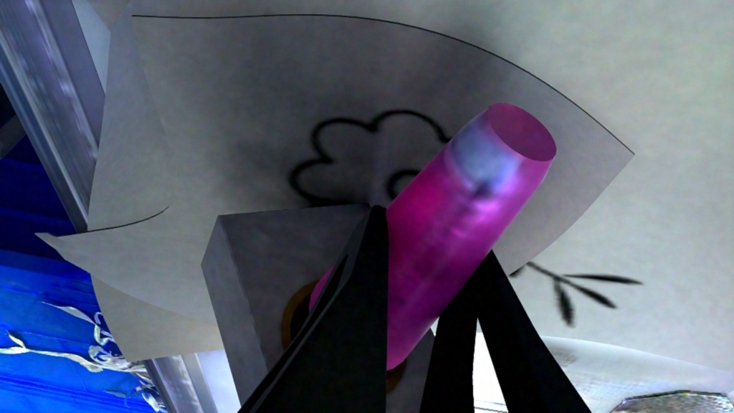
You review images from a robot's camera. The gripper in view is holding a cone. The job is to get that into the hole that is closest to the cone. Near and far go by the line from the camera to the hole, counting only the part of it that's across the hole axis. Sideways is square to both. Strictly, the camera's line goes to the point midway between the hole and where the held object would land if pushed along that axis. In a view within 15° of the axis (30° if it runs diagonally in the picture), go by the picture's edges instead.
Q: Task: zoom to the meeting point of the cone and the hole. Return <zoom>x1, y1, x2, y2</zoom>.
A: <zoom>200, 43, 570, 413</zoom>
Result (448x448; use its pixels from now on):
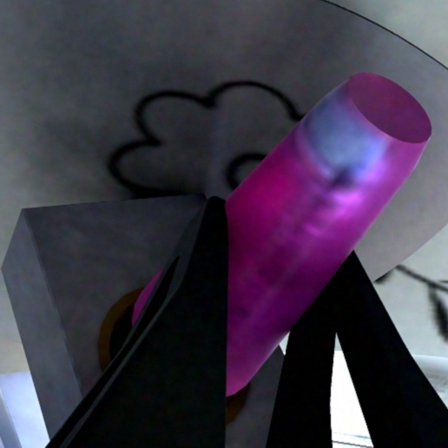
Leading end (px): [198, 332]
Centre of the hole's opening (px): [177, 355]
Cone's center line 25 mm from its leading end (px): [239, 283]
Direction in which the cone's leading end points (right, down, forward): [-0.40, 0.61, 0.69]
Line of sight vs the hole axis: 35°
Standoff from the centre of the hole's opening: 10.1 mm
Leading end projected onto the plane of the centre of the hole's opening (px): [183, 349]
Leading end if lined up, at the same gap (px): [191, 338]
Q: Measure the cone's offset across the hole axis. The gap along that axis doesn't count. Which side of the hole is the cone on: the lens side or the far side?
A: the far side
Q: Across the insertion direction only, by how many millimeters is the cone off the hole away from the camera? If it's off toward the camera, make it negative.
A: +2.9 mm
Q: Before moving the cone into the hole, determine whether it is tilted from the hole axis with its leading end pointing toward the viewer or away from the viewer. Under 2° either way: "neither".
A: neither
